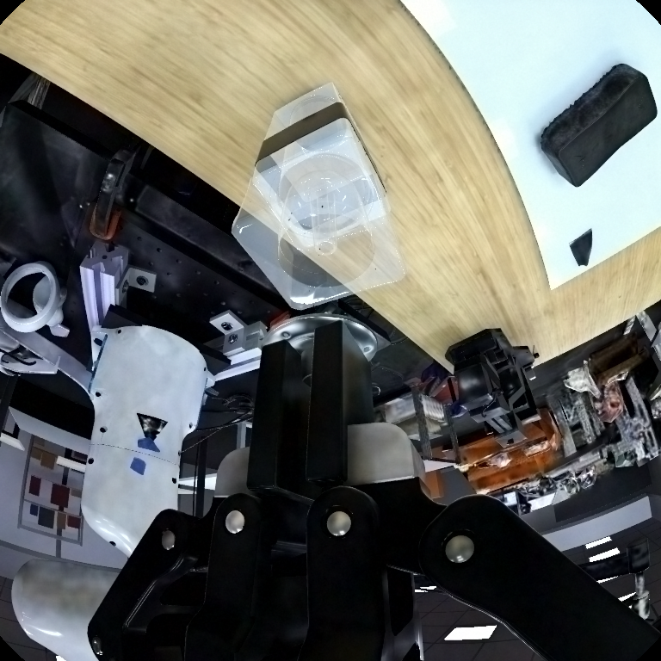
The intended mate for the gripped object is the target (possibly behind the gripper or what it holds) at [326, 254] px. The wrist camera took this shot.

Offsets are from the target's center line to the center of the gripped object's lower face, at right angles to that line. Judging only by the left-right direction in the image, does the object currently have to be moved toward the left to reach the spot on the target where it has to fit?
No
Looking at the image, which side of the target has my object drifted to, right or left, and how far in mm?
Left, 3.4 mm
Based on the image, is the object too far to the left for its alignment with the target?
Yes
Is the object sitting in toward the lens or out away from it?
out
